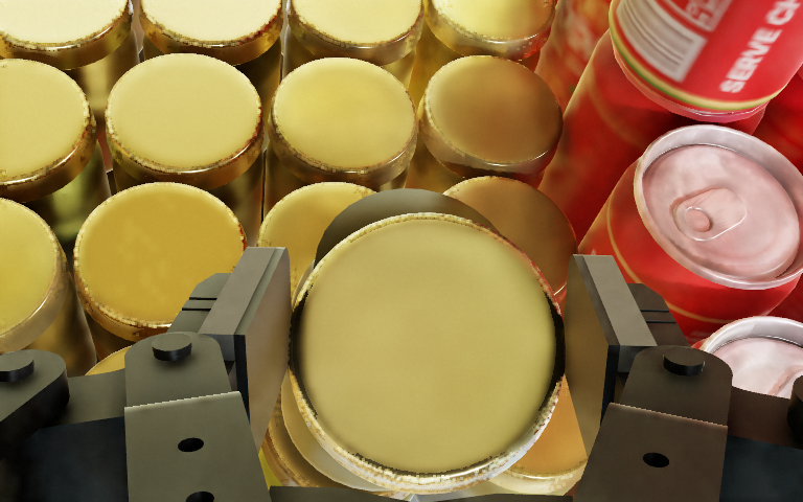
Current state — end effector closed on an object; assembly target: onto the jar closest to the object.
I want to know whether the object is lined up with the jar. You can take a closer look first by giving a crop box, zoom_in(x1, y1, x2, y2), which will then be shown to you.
zoom_in(220, 62, 660, 502)
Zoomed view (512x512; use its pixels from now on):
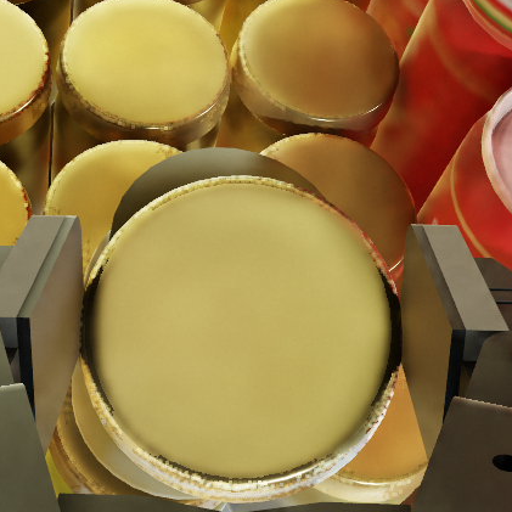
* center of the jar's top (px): (231, 247)
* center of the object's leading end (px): (240, 339)
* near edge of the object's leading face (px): (186, 494)
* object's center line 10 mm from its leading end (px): (240, 324)
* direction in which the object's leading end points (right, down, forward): [0.02, 0.34, 0.94]
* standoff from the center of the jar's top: 7.0 mm
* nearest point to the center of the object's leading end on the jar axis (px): (238, 228)
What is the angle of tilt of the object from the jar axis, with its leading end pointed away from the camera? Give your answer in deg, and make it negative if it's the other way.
14
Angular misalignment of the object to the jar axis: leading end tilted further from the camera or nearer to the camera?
further
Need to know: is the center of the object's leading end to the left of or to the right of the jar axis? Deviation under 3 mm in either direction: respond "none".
right
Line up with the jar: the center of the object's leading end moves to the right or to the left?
left
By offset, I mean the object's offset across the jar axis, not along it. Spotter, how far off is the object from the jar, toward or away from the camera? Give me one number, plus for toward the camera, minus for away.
+19.8 mm
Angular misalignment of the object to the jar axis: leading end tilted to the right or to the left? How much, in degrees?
right, 6 degrees
